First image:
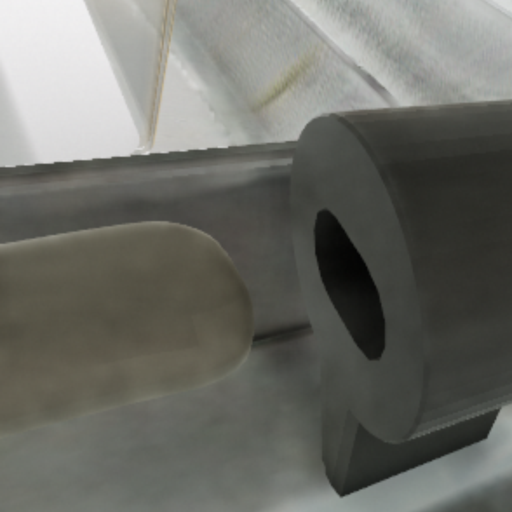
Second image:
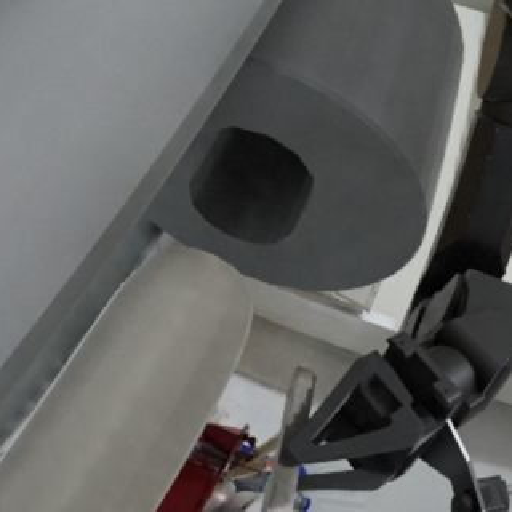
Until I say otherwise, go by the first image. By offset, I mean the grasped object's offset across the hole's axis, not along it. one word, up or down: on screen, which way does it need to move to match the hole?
down
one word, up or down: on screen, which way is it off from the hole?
up
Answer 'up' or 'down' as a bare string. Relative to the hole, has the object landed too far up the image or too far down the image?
up
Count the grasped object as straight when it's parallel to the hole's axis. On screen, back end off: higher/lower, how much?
Lower, 2°
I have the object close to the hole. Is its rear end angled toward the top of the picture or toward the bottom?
Bottom
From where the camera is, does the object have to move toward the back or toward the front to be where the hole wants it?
front
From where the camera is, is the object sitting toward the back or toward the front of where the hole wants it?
back
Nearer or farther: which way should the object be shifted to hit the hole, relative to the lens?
Nearer
